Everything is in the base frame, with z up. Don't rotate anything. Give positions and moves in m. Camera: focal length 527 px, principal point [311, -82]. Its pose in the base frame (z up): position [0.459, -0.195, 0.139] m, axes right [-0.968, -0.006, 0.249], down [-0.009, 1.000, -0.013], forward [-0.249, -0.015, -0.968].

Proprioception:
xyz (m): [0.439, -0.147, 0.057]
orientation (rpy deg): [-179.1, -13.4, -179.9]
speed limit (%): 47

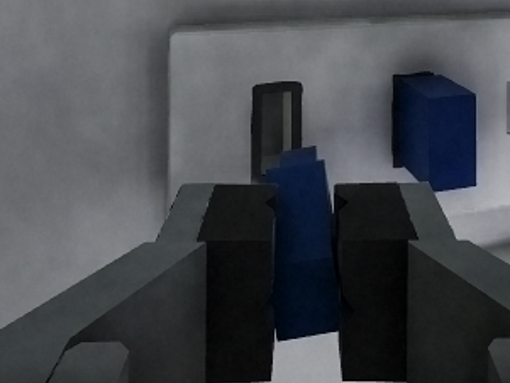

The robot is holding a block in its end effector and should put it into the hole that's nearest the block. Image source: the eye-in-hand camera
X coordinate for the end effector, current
0.439
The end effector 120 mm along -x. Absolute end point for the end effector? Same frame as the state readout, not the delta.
[0.319, -0.147, 0.057]
